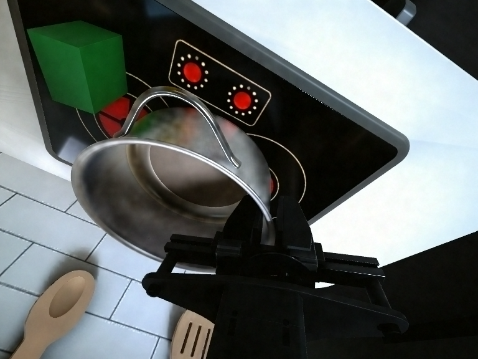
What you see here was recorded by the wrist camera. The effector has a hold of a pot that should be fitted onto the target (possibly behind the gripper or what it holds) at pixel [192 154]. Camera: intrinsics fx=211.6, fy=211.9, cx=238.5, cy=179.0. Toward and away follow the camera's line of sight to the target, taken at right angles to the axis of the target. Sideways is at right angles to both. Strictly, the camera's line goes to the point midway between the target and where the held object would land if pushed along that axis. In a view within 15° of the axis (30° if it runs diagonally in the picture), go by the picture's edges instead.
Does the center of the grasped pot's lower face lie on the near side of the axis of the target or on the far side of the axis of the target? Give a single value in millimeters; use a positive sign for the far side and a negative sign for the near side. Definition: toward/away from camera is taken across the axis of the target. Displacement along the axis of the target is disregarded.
-8.6
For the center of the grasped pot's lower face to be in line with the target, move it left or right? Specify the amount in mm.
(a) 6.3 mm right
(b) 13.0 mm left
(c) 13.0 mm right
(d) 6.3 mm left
b
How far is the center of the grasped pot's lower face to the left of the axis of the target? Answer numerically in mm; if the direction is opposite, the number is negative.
-13.0
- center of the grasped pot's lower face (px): (200, 171)
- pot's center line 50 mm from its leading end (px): (175, 223)
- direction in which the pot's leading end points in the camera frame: [0.19, -0.66, 0.73]
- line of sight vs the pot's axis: 45°
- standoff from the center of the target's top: 22.1 mm
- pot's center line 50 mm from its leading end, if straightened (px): (174, 223)
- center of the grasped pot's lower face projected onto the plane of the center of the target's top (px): (209, 155)
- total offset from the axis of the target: 15.6 mm
